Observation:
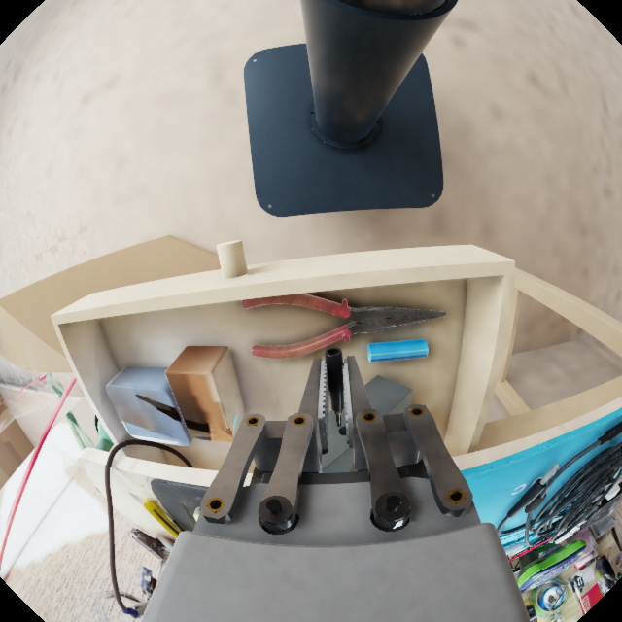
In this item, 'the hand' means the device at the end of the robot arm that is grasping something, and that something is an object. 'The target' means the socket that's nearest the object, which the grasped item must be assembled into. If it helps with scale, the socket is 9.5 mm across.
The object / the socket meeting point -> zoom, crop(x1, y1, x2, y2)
crop(290, 370, 390, 470)
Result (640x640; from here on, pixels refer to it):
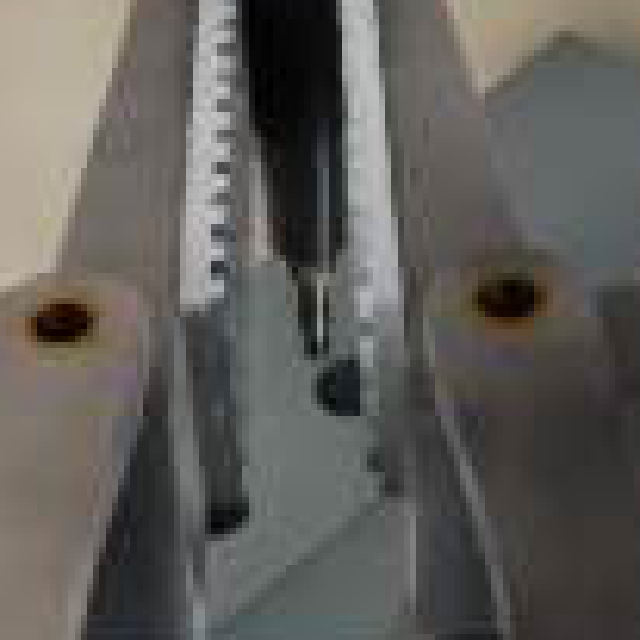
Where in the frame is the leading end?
(317, 357)
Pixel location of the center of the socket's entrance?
(356, 386)
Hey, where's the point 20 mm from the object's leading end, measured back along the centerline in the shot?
(307, 223)
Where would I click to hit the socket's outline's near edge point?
(359, 417)
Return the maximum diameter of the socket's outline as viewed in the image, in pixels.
87 px
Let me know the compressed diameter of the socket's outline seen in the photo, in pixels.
61 px
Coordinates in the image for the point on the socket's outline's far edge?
(354, 356)
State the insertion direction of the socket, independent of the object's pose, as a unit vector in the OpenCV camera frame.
[0.12, 0.93, 0.36]
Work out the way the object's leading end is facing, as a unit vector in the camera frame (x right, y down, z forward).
[0.11, 0.92, 0.37]
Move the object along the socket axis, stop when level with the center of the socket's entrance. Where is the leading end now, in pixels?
(318, 371)
